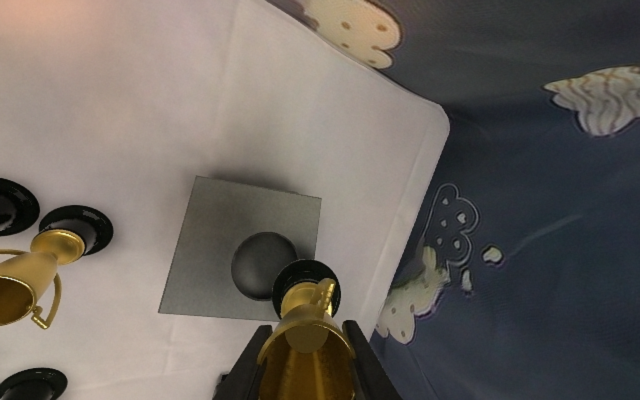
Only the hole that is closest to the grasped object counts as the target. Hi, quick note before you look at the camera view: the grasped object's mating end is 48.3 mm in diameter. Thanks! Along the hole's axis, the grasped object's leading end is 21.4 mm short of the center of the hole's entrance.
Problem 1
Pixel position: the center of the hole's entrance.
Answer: (266, 265)

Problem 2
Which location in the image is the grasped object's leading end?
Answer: (306, 294)

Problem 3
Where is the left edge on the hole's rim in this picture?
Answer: (231, 265)

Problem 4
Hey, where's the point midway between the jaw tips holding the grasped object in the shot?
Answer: (307, 332)

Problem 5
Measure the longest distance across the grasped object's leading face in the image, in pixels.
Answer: 73

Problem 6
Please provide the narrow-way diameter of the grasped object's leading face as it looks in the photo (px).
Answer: 69

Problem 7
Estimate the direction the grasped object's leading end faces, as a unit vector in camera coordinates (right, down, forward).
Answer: [-0.06, 0.14, 0.99]

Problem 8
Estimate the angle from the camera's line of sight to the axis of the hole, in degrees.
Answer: 2

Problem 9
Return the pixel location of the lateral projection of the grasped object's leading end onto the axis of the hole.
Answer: (267, 266)

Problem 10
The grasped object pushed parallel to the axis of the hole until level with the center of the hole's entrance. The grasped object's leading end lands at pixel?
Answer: (301, 290)

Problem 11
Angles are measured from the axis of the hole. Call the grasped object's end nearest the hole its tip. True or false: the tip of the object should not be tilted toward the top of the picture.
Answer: True

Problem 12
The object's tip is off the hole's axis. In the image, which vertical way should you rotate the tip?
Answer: Down

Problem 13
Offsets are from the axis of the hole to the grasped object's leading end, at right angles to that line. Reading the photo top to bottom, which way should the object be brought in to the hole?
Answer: Toward the top

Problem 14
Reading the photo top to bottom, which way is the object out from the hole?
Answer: Toward the bottom

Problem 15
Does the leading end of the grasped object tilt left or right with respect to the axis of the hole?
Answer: right

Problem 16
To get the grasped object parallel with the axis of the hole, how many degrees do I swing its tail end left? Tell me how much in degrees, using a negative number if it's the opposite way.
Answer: -10

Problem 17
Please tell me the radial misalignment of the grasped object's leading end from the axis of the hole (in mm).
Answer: 34
